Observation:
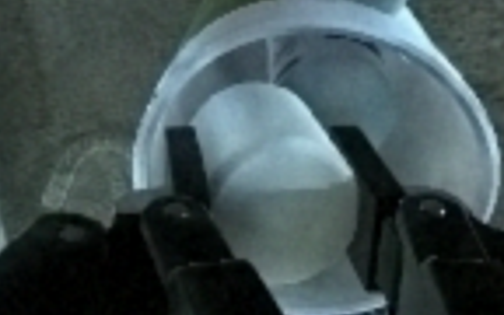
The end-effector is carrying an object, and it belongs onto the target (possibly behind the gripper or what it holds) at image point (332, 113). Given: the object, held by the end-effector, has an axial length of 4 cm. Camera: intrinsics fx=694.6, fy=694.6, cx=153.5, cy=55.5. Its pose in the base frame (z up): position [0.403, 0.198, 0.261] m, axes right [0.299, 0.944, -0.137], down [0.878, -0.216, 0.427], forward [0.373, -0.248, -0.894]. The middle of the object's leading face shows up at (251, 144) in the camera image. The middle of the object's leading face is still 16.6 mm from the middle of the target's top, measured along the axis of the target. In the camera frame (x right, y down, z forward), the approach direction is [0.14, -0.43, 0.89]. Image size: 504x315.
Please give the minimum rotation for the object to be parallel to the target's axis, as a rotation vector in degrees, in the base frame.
[12, 8, 0]

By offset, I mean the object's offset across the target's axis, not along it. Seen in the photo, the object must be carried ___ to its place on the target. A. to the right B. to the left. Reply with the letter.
A

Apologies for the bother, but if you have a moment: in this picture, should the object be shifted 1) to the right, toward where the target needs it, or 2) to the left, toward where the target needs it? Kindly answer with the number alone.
1

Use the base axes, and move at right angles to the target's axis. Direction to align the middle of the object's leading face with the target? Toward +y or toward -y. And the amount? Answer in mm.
+y, 22 mm

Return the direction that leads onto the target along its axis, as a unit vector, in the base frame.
[0.00, 0.00, -1.00]

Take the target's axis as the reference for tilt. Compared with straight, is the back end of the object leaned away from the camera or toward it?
Toward the camera

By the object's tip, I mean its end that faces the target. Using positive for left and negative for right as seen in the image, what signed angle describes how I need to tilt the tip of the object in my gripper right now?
-11°

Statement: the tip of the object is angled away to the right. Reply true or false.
false

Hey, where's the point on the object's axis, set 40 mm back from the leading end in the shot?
(281, 216)

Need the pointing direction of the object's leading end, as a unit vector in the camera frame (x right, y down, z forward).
[-0.02, -0.25, 0.97]

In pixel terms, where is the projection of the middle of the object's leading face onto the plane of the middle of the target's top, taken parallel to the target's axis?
(252, 112)

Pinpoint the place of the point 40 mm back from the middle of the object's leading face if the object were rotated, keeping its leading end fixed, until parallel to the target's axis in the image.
(249, 247)

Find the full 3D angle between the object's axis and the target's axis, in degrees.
14°
